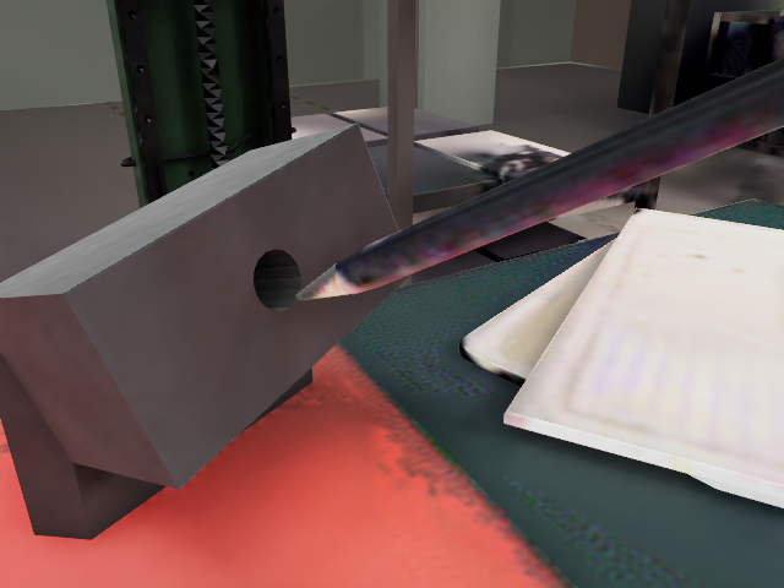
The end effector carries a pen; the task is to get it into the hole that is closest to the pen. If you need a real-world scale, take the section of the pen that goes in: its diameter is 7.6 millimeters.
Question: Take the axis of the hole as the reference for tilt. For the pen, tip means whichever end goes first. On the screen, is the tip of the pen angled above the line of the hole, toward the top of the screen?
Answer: No

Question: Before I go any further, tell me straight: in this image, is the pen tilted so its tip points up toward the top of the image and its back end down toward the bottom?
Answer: No

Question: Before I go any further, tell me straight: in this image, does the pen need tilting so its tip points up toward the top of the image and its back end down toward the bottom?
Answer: Yes

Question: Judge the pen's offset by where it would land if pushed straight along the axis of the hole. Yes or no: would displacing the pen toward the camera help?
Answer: Yes

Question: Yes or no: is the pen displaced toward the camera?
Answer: No

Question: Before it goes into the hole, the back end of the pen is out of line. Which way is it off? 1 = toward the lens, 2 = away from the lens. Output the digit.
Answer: 2

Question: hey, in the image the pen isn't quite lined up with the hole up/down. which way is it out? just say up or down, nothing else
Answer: down

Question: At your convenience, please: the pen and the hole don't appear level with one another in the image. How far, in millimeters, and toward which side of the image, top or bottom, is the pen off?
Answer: Toward the bottom, 4 mm
